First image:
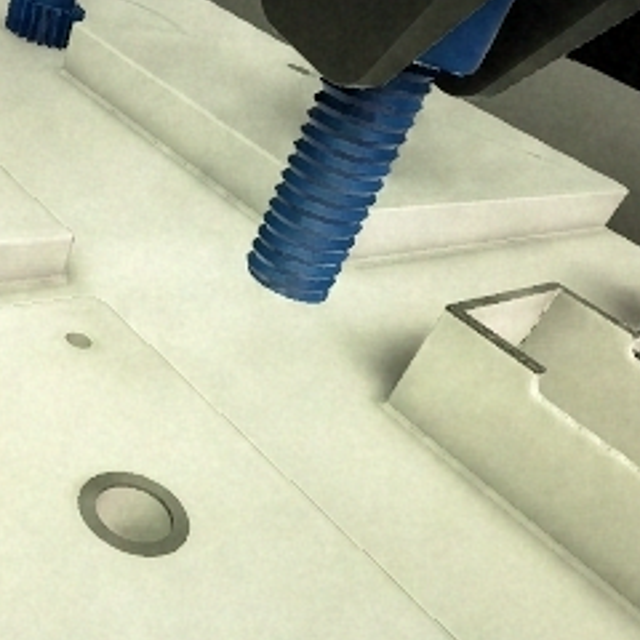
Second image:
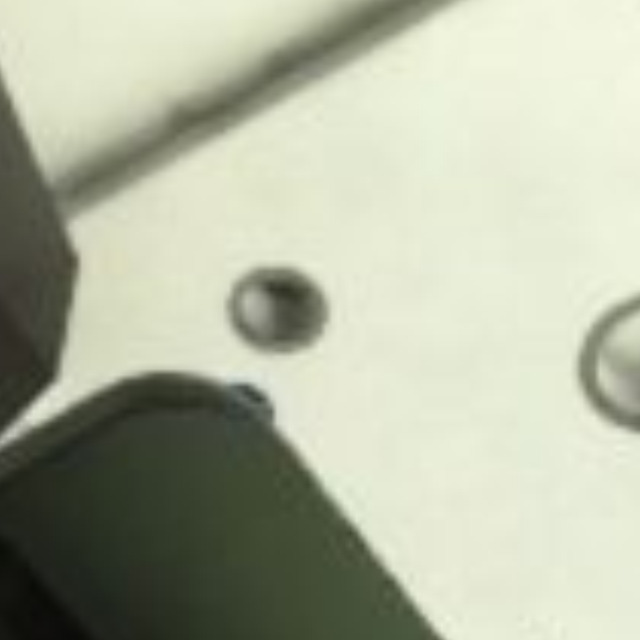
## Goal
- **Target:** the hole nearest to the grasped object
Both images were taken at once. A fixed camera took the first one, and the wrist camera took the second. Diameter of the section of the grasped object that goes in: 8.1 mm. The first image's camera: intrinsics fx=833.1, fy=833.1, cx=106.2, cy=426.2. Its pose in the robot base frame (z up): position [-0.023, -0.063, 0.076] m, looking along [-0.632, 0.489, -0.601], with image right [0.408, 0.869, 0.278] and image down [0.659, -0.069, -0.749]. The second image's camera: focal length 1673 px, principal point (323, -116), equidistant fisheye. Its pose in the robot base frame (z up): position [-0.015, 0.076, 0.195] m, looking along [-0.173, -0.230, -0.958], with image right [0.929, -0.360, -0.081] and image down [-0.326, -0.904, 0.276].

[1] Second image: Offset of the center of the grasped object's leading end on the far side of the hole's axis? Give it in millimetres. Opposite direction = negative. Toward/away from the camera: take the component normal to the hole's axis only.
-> -4.5

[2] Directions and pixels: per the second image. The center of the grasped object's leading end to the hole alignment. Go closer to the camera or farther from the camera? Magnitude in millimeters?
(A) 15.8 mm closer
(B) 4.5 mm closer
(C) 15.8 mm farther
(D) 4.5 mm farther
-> D

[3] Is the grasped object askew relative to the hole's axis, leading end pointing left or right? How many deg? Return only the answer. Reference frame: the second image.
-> right, 2°
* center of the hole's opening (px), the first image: (134, 511)
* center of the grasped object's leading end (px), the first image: (285, 278)
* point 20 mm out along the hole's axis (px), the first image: (197, 366)
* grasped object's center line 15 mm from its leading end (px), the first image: (361, 113)
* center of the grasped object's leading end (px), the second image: (237, 412)
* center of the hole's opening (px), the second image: (277, 310)
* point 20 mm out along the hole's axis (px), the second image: (258, 398)
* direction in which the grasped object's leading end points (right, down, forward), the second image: [0.11, -0.27, 0.96]
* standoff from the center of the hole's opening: 30.2 mm
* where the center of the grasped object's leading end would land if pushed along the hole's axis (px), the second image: (268, 276)
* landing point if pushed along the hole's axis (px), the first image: (175, 511)

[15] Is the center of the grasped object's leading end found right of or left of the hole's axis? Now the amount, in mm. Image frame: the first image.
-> right, 4.0 mm

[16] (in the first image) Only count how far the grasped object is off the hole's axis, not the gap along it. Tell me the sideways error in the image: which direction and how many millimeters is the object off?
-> Right, 4.0 mm

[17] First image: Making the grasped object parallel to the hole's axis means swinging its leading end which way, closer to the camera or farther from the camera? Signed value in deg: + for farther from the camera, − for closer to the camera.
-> 2
